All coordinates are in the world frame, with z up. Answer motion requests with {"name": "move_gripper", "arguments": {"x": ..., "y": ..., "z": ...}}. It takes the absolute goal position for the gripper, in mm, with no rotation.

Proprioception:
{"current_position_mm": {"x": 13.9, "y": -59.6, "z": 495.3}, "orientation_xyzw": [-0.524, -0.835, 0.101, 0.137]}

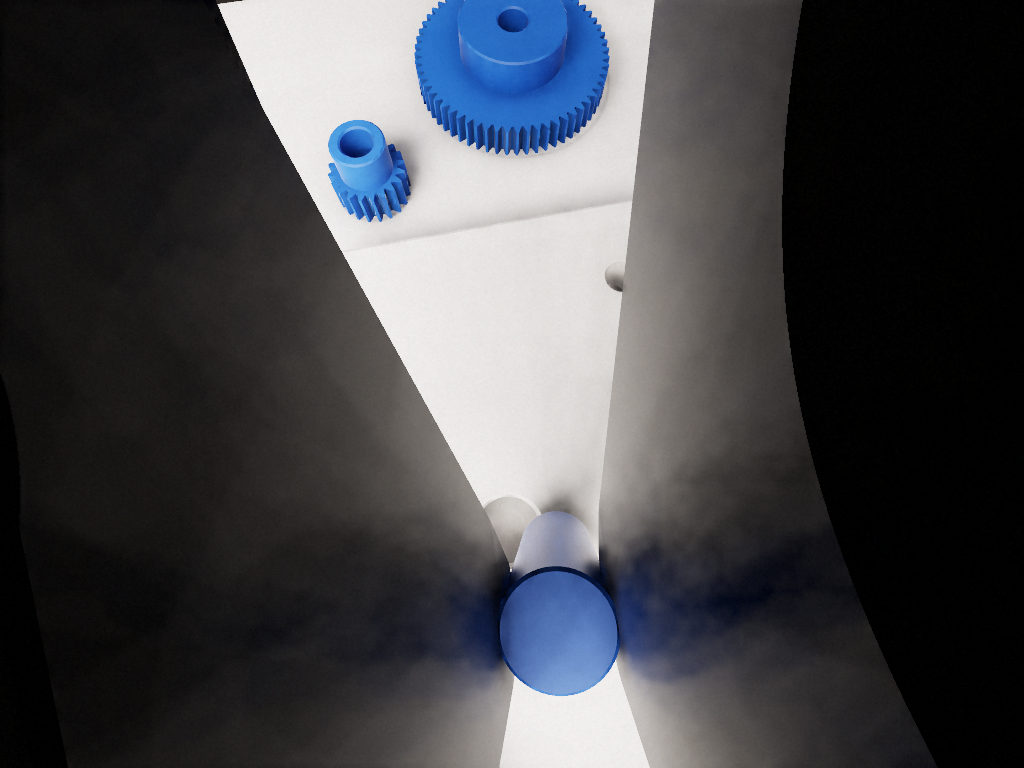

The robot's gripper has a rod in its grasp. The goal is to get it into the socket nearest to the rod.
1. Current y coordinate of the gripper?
-59.6
